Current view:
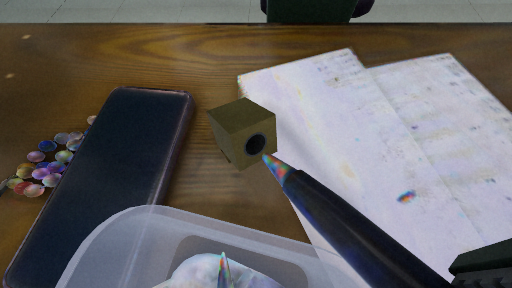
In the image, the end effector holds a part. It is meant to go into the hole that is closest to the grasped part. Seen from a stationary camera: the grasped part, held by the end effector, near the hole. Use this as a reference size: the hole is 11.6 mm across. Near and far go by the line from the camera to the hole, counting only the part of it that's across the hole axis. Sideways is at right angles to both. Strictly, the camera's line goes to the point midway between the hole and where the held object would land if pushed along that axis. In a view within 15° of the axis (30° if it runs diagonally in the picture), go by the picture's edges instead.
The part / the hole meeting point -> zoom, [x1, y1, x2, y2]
[200, 70, 350, 220]
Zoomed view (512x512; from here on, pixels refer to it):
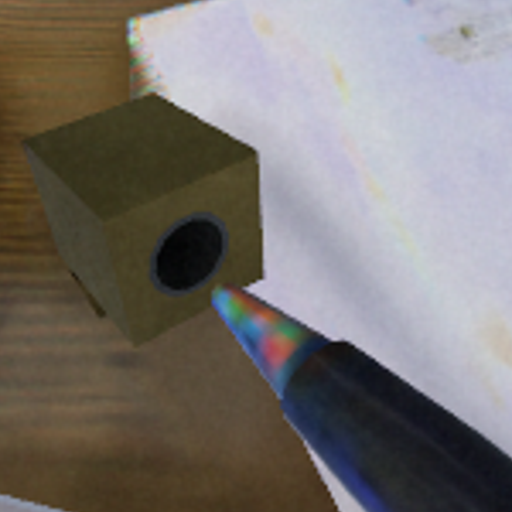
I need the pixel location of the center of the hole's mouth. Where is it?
(190, 255)
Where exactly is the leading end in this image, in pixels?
(216, 287)
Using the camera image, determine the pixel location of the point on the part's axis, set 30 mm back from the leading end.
(409, 462)
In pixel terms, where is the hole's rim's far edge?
(210, 273)
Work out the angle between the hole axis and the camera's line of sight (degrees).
46 degrees
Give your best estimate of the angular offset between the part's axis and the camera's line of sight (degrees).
51 degrees
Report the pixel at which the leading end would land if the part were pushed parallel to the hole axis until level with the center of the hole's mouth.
(170, 246)
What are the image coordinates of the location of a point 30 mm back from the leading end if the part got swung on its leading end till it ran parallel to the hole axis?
(408, 460)
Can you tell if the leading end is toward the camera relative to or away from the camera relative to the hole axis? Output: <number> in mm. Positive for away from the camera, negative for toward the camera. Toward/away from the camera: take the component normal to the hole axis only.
-4.1
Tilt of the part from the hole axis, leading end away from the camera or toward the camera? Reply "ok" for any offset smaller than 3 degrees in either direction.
ok
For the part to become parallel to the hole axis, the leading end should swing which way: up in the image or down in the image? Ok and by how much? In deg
0 degrees
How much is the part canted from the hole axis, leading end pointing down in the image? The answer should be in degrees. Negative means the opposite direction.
0
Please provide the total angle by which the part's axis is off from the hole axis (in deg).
1 degree
